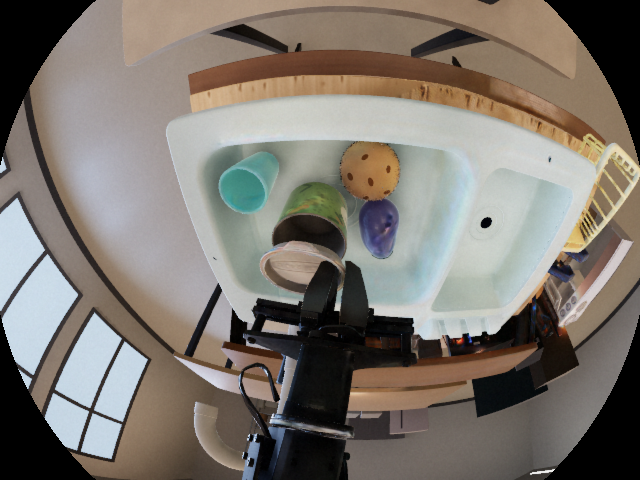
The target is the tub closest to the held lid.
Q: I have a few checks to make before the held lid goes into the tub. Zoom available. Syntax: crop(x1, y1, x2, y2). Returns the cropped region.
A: crop(270, 190, 390, 310)
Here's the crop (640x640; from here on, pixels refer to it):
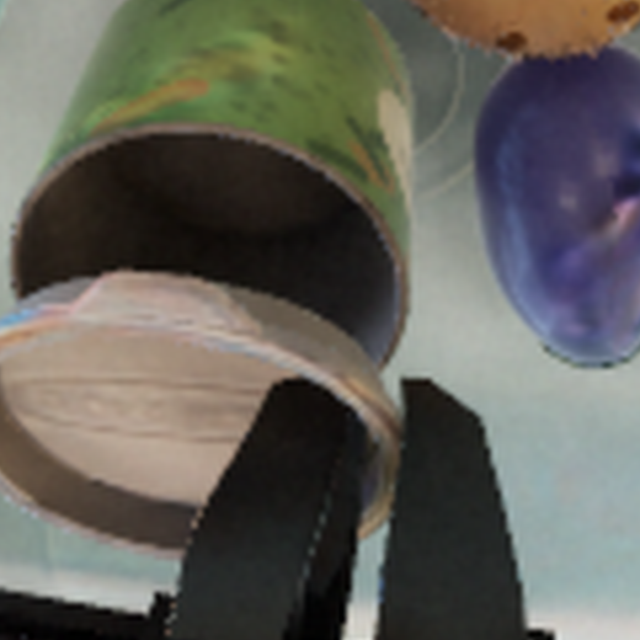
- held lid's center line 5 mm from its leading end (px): (179, 428)
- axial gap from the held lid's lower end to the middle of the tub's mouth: 22.1 mm
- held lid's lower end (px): (185, 398)
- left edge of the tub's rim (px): (18, 249)
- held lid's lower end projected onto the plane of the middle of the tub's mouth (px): (209, 296)

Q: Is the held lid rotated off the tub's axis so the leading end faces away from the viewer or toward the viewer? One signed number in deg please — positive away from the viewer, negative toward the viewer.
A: -10.0

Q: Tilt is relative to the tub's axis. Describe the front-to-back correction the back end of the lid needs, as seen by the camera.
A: Leaning toward the camera
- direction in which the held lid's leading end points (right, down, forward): [0.13, -0.75, 0.65]
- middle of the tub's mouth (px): (205, 294)
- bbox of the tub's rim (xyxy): [19, 130, 399, 427]
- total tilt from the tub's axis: 10.0°
